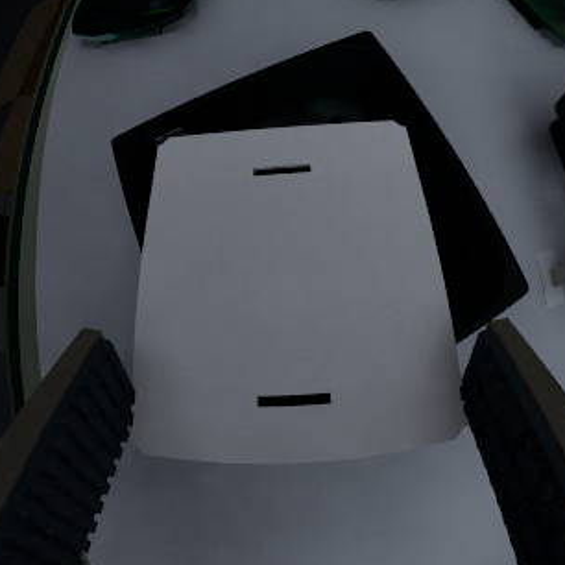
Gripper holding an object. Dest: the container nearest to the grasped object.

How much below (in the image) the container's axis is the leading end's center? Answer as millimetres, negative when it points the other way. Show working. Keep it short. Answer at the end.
Leading end at [287, 276], container at [310, 216]
Gap along the axis ≈ 9.7 mm
Pushed straight in, it lands at [289, 278]
Its miss has a component of 62.0 px toward the bottom of the picture
Scale that way ≈ 4.11 px/mm
Offset = 62.0 / 4.11 = 15.1 mm
Answer: 15.1
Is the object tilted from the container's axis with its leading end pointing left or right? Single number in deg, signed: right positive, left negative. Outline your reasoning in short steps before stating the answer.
Leading end at [287, 276]
10 mm back along its center line: [283, 260]
If it were straight, that would be at [283, 272]
The difference has a component of 0.6 px left
At about 5.44 px/mm, that's 0.6 / 5.44 = 0.1 mm
Its top leans asin(0.1 / 10) = 1° that way, so its leading end points right
Answer: 1
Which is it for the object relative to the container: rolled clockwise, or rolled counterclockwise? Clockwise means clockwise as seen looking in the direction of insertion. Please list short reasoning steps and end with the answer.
Across its leading end, its midline runs from [141, 279] to [437, 260]
Matched to the container, that would run from [146, 332] to [417, 213]
So it's rolled about 22° clockwise
Answer: clockwise
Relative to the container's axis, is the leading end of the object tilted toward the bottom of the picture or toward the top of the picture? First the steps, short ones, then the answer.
Leading end at [287, 276]
10 mm back along its center line: [283, 260]
If it were straight, that would be at [283, 272]
The difference has a component of 12.3 px toward the top of the picture
At about 5.37 px/mm, that's 12.3 / 5.37 = 2.3 mm
Its top leans asin(2.3 / 10) = 13° that way, so its leading end points toward the bottom of the picture
Answer: down
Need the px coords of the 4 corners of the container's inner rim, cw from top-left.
[116, 142], [367, 34], [523, 288], [232, 442]
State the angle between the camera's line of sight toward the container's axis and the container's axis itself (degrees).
13°
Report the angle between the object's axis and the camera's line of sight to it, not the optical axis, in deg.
17°
